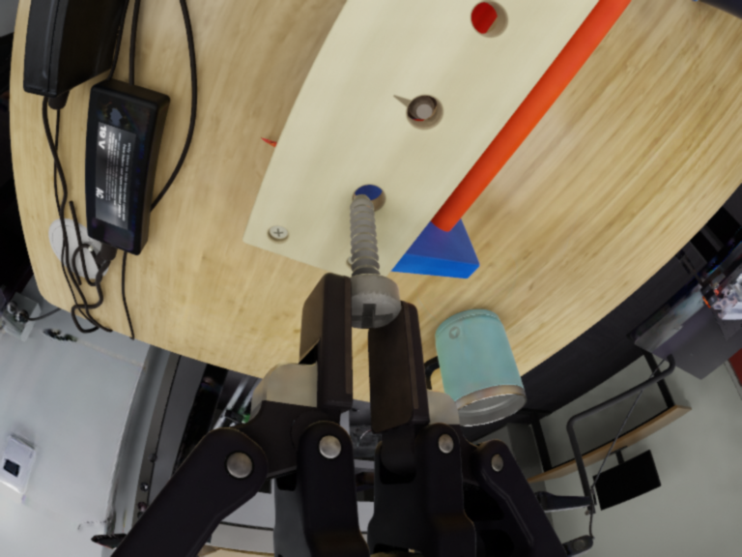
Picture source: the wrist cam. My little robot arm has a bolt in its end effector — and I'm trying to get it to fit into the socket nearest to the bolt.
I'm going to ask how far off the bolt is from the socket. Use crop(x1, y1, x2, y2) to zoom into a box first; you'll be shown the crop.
crop(310, 160, 430, 280)
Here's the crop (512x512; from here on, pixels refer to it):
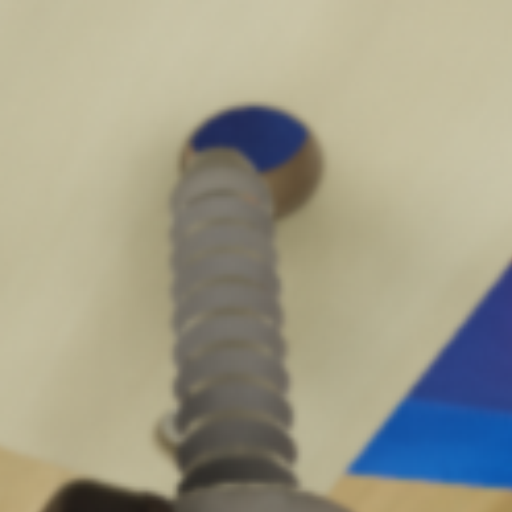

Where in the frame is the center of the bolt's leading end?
(218, 170)

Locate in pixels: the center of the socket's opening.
(251, 166)

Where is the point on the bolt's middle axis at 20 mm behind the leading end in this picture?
(228, 335)

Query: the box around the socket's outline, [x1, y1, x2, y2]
[185, 110, 317, 220]

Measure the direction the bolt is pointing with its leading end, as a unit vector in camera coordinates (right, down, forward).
[-0.06, -0.82, 0.57]

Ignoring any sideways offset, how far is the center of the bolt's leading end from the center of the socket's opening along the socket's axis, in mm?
3 mm

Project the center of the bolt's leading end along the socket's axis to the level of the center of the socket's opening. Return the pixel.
(217, 154)

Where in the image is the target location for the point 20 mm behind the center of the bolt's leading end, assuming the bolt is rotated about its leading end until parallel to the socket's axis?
(225, 305)

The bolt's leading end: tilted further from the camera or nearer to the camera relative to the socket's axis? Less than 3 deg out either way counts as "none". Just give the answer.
nearer

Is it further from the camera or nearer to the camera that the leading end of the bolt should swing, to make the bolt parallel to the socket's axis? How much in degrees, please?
10 deg further

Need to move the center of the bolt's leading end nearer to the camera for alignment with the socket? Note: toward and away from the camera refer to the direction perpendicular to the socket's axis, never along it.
no

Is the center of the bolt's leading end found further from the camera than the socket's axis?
no

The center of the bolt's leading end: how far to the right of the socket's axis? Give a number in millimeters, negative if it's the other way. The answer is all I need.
-3

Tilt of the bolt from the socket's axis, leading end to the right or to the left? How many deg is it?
0 deg

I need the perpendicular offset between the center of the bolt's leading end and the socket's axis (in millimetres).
3
